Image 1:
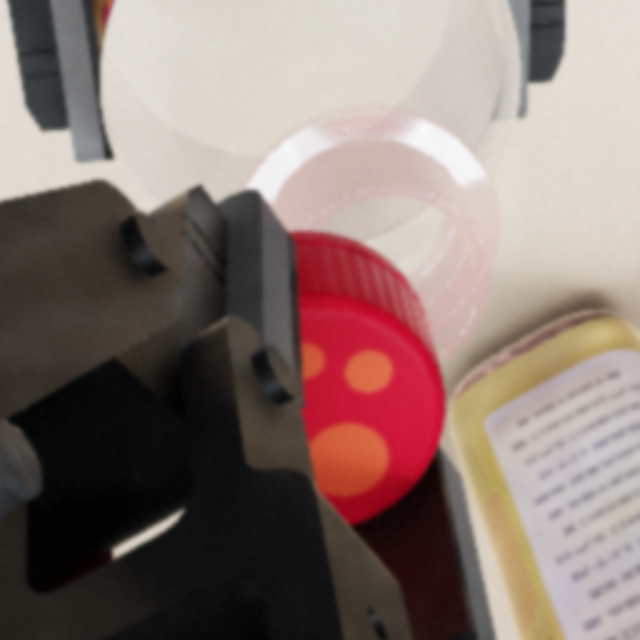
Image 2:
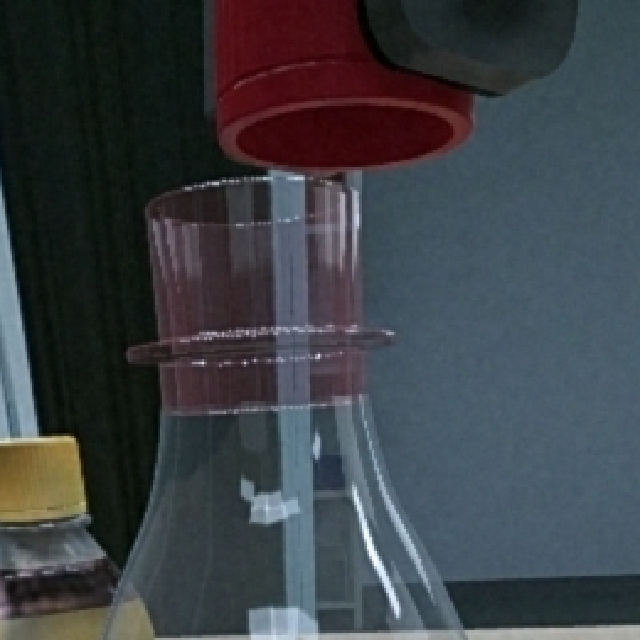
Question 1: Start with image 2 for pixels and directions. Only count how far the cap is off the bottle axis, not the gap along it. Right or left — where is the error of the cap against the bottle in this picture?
Right
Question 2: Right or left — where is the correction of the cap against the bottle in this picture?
Left
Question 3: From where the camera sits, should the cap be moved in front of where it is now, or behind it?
in front
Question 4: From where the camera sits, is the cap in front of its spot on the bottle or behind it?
behind
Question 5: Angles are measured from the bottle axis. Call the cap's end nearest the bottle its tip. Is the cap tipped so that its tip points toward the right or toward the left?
Its tip points toward the left.
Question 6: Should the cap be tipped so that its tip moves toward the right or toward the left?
Its tip should move toward the right.
